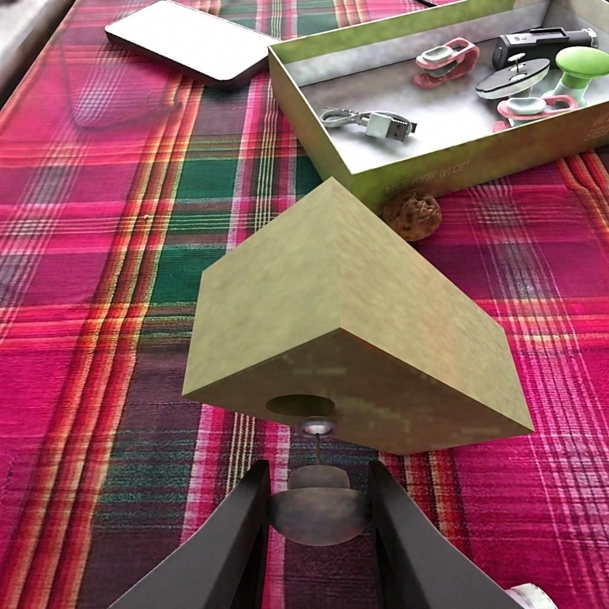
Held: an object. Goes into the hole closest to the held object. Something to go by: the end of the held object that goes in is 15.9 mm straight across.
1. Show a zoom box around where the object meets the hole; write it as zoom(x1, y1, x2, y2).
zoom(210, 310, 450, 550)
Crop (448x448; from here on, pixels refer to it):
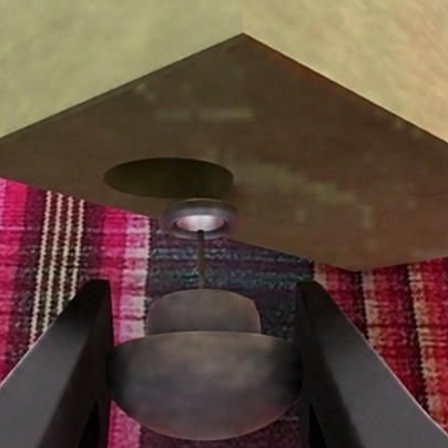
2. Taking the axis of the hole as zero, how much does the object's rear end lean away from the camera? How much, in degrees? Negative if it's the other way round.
-5
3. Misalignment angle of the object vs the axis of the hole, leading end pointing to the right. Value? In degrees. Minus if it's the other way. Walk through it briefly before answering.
Leading end at (199, 208)
30 mm back along its center line: (205, 437)
If it were straight, that would be at (204, 438)
The difference has a component of 1.2 px to the right
At about 7.7 px/mm, that's 1.2 / 7.7 = 0.2 mm
Its rear end leans asin(0.2 / 30) = 0° that way
=> 0
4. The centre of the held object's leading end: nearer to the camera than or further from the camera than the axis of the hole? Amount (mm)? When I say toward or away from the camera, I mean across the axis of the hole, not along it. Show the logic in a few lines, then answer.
Leading end at (199, 208), hole at (168, 179)
Gap along the axis ≈ 2.6 mm
Pushed straight in, it lands at (199, 191)
Its miss has a component of 12.5 px further from the camera
Scale that way ≈ 2.0 px/mm
Offset = 12.5 / 2.0 = 6.2 mm
=> 6.2 mm further
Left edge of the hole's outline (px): (103, 179)
